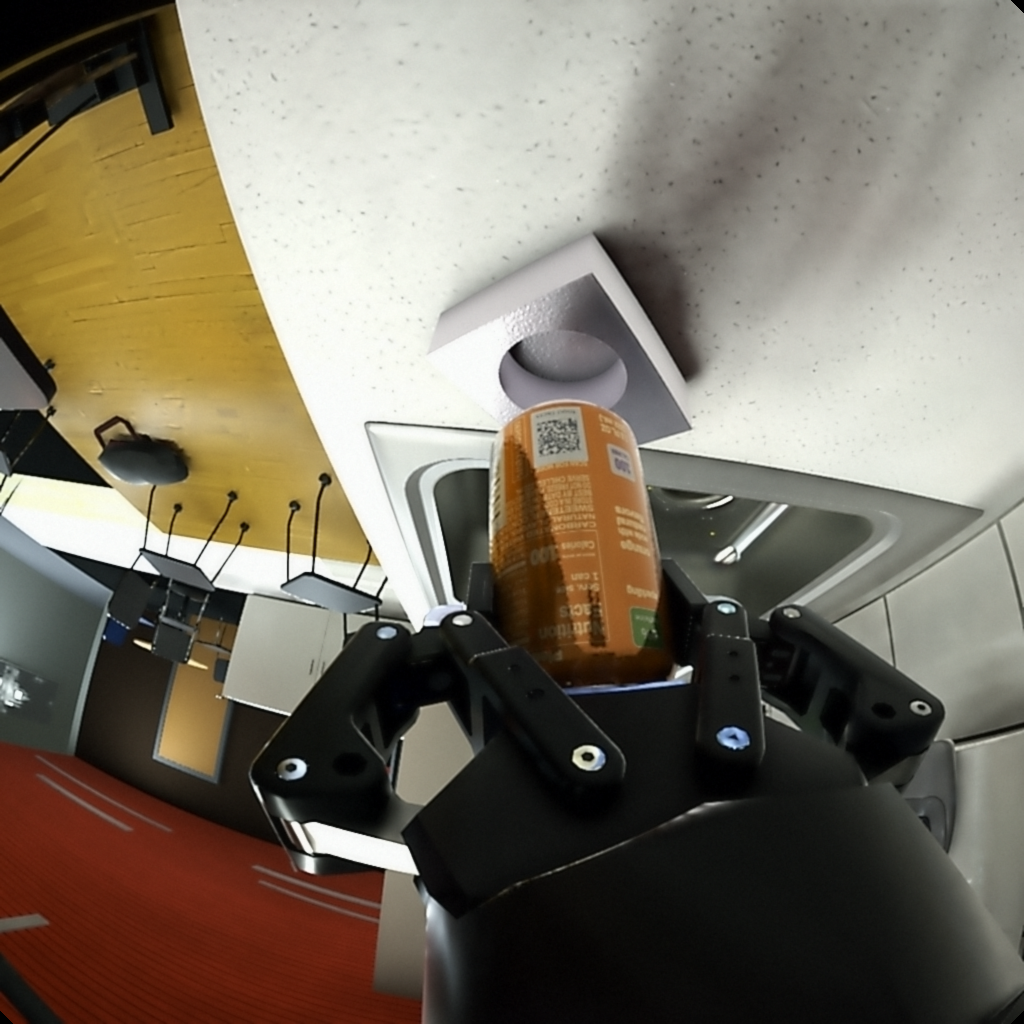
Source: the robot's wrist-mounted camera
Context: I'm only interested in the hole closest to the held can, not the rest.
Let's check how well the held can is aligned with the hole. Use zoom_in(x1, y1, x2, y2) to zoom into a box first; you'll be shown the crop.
zoom_in(270, 150, 860, 740)
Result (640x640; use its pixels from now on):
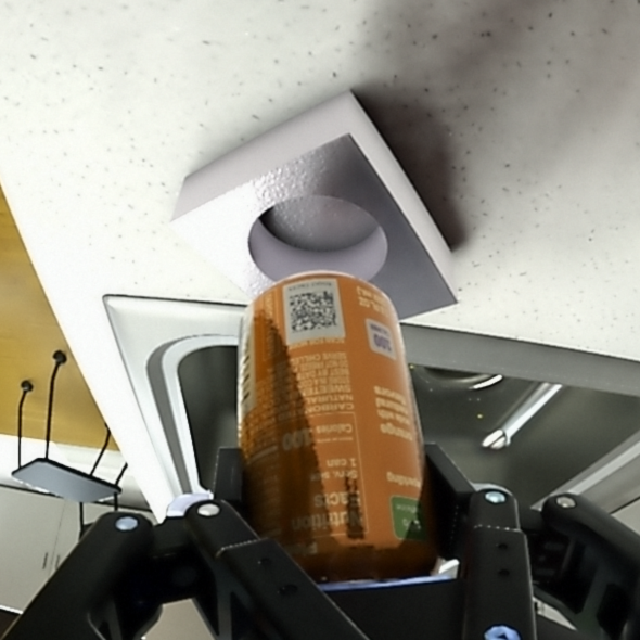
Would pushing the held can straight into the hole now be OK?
No. Tilt the held can's rear end 8 deg left and 2 deg away from the camera, pivoting on its leading end. Shift the held can 12.2 mm away from the camera. Then push it straight in.
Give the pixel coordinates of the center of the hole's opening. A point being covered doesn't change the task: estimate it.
(317, 249)
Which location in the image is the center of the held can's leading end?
(316, 313)
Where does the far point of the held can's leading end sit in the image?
(314, 351)
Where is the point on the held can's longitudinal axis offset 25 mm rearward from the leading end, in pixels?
(322, 370)
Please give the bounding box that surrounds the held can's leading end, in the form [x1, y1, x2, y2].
[252, 268, 379, 351]
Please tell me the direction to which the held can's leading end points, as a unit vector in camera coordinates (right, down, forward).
[-0.03, -0.85, 0.53]
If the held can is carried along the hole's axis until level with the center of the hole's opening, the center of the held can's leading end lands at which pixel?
(321, 229)
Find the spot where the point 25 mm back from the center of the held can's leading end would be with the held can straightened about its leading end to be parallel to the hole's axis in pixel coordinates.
(312, 371)
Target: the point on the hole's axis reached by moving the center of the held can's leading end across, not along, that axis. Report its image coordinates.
(311, 332)
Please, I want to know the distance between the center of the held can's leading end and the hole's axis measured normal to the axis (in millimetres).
12.2
